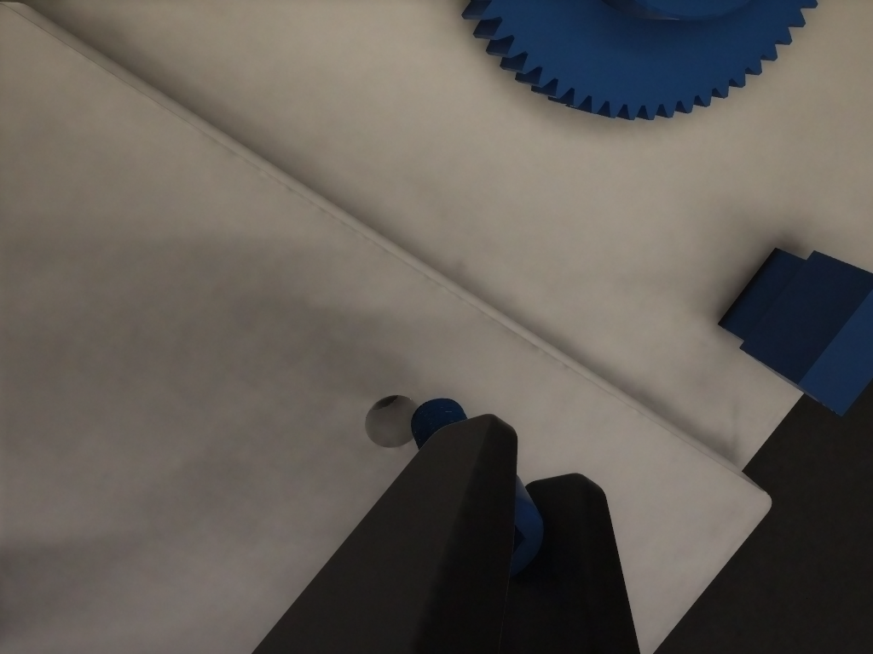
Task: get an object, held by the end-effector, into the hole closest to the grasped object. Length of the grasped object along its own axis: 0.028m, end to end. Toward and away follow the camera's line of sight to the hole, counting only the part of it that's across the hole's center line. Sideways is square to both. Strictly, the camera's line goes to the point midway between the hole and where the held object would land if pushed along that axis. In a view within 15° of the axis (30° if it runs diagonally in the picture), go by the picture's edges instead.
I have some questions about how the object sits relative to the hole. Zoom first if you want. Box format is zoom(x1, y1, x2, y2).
zoom(310, 290, 530, 510)
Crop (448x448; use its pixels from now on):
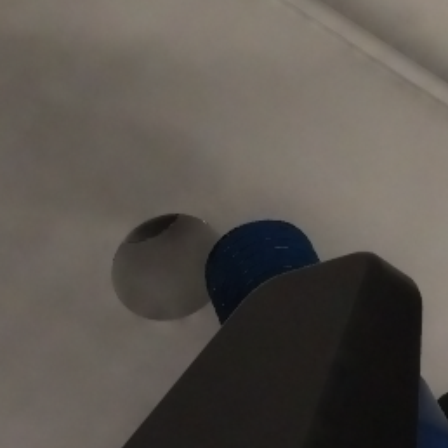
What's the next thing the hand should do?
Tilt the object's back end 3° right and 3° to the near side, pivoting on its leading end. Shift the object 0.59 cm left and 0.21 cm to the far side. Then guide it straight in.
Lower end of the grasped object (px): [258, 264]
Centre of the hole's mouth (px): [170, 268]
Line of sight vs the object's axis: 34°
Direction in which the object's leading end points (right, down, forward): [-0.23, -0.41, 0.88]
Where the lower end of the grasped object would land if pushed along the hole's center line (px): [227, 211]
